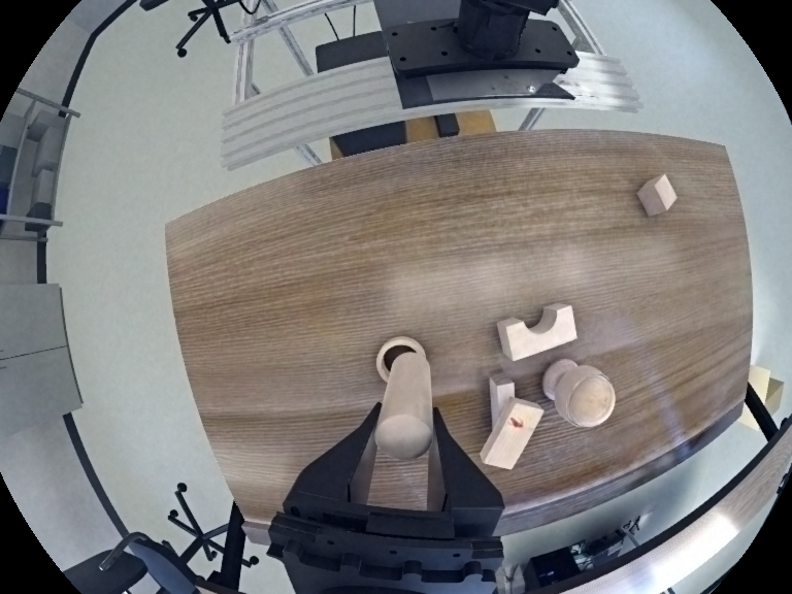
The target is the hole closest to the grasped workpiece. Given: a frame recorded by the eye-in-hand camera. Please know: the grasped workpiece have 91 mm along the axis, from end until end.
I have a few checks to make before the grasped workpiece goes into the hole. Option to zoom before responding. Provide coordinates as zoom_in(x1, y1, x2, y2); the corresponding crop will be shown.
zoom_in(340, 310, 500, 470)
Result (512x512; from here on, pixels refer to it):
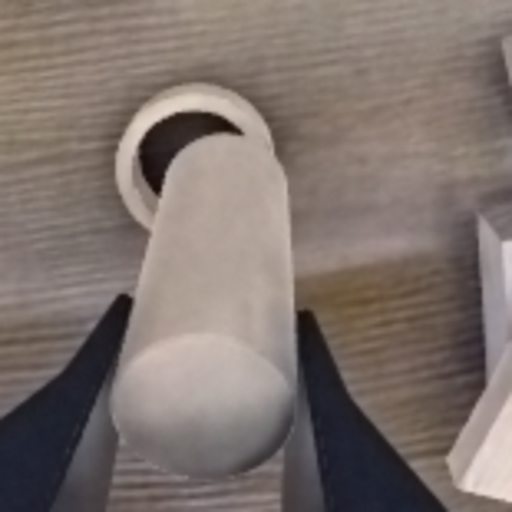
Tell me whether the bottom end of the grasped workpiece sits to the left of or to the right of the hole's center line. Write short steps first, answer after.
Leading end at x=225, y=191, hole at x=194, y=170
Gap along the axis ≈ 15.4 mm
Pushed straight in, it lands at x=227, y=174
Its miss has a component of 32.9 px right
Scale that way ≈ 3.82 px/mm
Offset = 32.9 / 3.82 = 8.6 mm
=> right
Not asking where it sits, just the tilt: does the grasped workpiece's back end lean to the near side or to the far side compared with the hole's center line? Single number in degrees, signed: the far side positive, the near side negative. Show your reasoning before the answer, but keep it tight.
If it were straight, the grasped workpiece would be seen about 17° from end-on
It's seen about 23° from end-on
Its back end leans 23 - 17 = 6° to the far side, so its leading end points to the near side
=> +6
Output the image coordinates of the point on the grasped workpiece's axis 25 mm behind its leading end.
x=221, y=235
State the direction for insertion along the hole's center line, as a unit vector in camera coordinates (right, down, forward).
[0.08, -0.05, 1.00]
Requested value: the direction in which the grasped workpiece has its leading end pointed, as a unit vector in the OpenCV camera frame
[0.08, -0.16, 0.98]
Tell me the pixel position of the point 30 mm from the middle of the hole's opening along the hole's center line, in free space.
x=186, y=205
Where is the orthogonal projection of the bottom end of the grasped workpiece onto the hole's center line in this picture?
x=190, y=187
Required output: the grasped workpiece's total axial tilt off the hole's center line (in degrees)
6°
